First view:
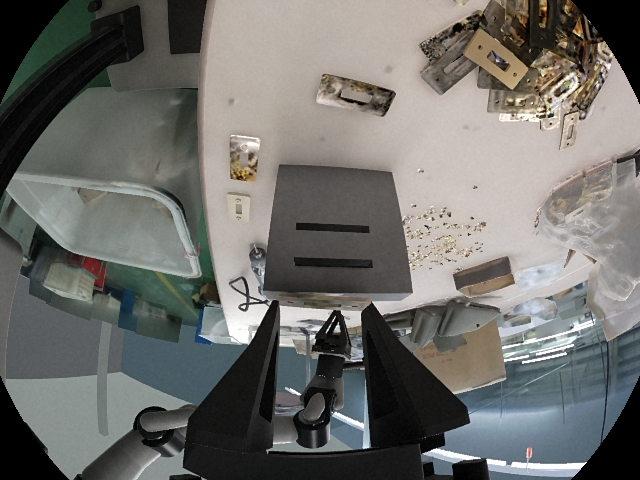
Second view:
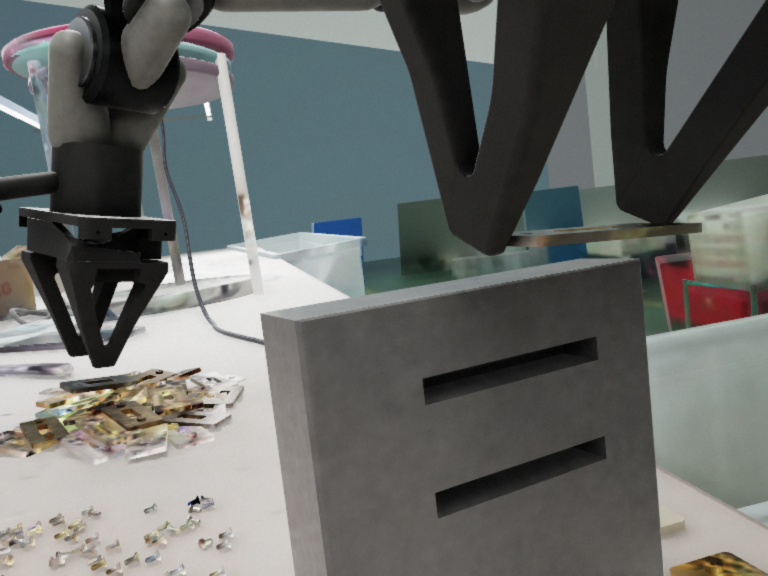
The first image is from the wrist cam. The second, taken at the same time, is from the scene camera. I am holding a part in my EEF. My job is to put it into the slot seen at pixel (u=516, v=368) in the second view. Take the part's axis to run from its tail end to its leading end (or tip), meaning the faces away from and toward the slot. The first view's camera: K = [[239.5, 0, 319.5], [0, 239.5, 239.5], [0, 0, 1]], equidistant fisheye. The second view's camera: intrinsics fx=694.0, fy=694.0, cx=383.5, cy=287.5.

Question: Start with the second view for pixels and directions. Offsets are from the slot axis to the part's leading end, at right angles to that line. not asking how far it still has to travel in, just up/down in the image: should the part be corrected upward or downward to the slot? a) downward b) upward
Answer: a

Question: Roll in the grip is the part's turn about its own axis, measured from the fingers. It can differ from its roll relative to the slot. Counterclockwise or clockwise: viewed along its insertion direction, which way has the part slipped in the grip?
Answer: It has slipped clockwise in the grip.

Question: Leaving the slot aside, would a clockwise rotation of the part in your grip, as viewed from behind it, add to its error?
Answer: Yes

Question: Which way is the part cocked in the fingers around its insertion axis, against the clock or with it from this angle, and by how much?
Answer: With the clock, 4°

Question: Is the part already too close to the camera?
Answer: No

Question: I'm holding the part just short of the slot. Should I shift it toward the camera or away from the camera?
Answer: I should shift it toward the camera.

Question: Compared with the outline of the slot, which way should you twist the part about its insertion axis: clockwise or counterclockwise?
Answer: Twist it counterclockwise.

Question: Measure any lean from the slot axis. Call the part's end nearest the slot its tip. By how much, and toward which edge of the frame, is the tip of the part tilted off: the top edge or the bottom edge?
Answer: 2° toward the top edge

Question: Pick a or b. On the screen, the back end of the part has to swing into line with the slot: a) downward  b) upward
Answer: b

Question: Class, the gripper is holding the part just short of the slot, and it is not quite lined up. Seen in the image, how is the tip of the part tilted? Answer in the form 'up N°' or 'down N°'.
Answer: up 2°
